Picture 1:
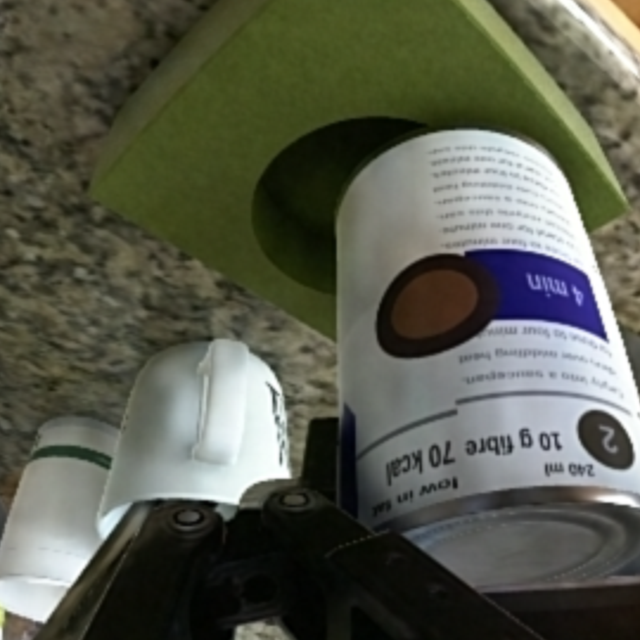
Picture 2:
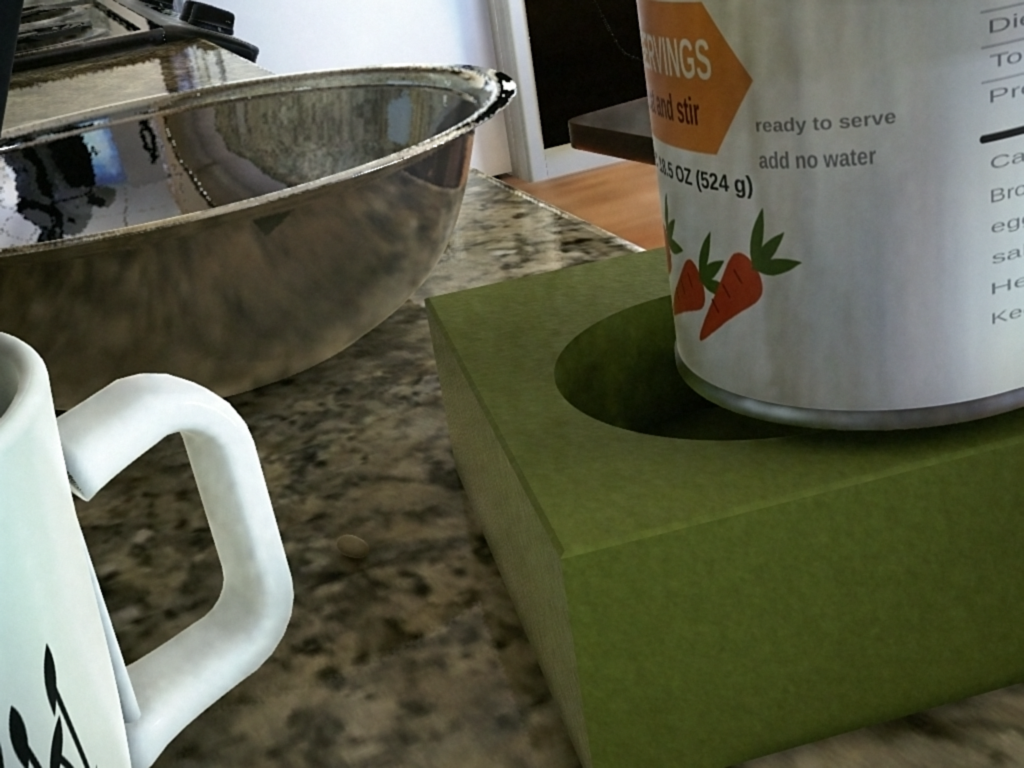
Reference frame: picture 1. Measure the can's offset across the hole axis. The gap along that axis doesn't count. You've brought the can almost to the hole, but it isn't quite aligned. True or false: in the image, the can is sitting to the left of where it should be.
False

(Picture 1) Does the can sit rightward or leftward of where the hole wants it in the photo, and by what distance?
Rightward, 25 mm
